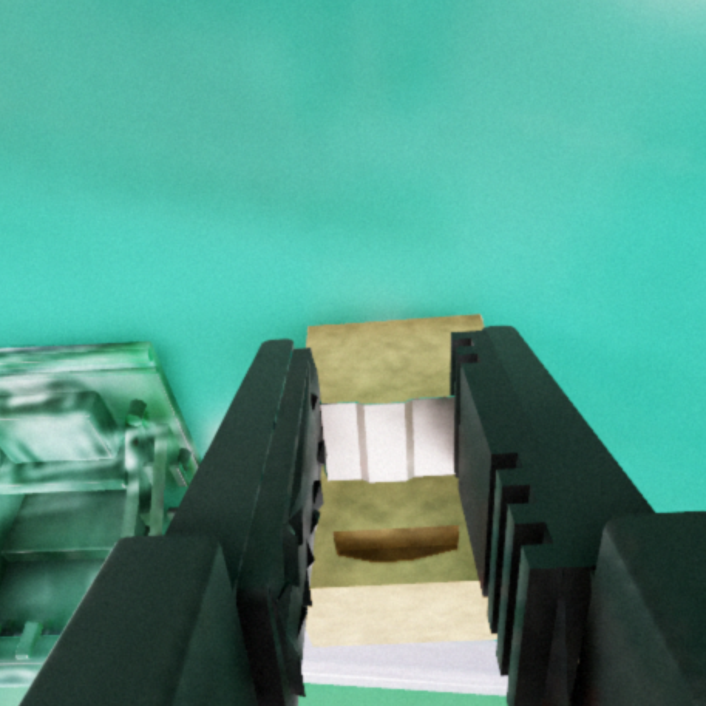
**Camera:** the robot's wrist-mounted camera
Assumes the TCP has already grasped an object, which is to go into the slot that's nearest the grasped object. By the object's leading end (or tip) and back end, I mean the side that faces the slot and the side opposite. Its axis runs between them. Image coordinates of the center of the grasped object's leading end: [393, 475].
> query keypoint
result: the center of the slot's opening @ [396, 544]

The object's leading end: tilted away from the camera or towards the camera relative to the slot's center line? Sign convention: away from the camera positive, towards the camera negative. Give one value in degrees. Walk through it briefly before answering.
If it were straight, the object would be seen about 35° from end-on
It's seen about 60° from end-on
Its back end leans 60 - 35 = 25° away from the camera, so its leading end points towards the camera
=> -25
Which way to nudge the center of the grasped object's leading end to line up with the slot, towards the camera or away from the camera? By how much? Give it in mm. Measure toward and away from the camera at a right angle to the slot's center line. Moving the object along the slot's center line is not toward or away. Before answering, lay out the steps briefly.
Leading end at [393, 475], slot at [396, 544]
Gap along the axis ≈ 20.9 mm
Pushed straight in, it lands at [397, 554]
Its miss has a component of 10.1 px towards the camera
Scale that way ≈ 6.02 px/mm
Offset = 10.1 / 6.02 = 1.7 mm
=> Away, 1.7 mm
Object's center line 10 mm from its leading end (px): [390, 400]
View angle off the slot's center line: 28 degrees
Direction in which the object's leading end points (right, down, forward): [0.07, 0.91, 0.41]
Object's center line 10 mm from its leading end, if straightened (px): [391, 422]
